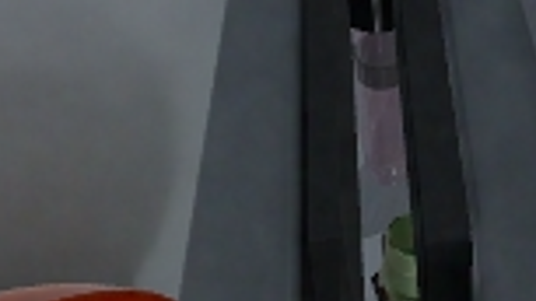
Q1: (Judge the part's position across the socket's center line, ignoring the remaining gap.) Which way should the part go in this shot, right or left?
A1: It should go right.
